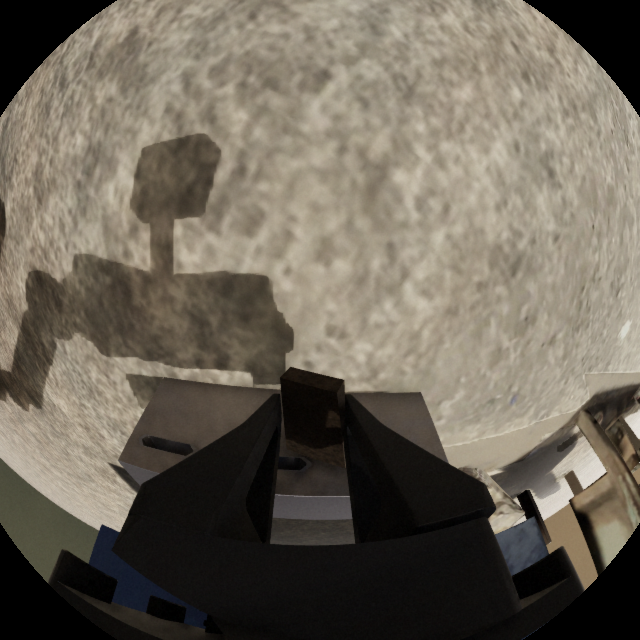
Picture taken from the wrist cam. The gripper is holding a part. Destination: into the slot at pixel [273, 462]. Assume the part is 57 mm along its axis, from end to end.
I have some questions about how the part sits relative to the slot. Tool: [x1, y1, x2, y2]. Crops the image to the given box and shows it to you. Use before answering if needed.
[180, 310, 420, 550]
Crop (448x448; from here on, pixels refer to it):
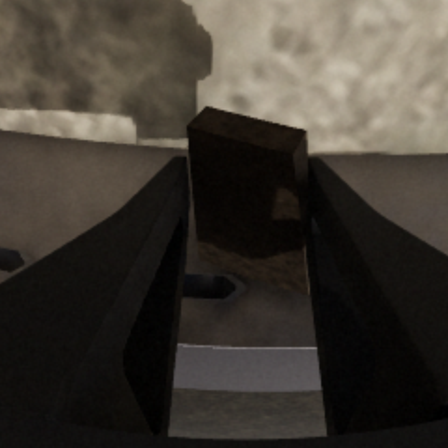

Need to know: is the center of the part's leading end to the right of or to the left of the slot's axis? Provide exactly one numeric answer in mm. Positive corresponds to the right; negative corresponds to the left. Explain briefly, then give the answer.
Leading end at x=252, y=277, slot at x=173, y=284
Gap along the axis ≈ 5.0 mm
Pushed straight in, it lands at x=251, y=285
Its miss has a component of 78.2 px to the right
Scale that way ≈ 3.42 px/mm
Offset = 78.2 / 3.42 = 22.9 mm
=> 22.9

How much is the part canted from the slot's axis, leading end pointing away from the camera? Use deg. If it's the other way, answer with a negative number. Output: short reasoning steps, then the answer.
Leading end at x=252, y=277
50 mm back along its center line: x=249, y=150
If it were straight, that would be at x=266, y=161
The difference has a component of 10.9 px further from the camera
At about 3.28 px/mm, that's 10.9 / 3.28 = 3.3 mm
Its back end leans asin(3.3 / 50) = 4° that way, so its leading end points nearer to the camera
=> -4

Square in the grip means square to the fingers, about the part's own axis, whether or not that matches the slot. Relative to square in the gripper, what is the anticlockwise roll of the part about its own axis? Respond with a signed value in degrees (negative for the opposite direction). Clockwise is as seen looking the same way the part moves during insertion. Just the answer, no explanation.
-24

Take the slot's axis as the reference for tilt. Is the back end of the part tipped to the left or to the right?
left

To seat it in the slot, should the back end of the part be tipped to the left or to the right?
right
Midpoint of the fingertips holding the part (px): x=246, y=177
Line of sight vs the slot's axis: 29°
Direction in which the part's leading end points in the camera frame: [0.00, 0.90, 0.44]
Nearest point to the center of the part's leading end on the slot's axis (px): x=172, y=276
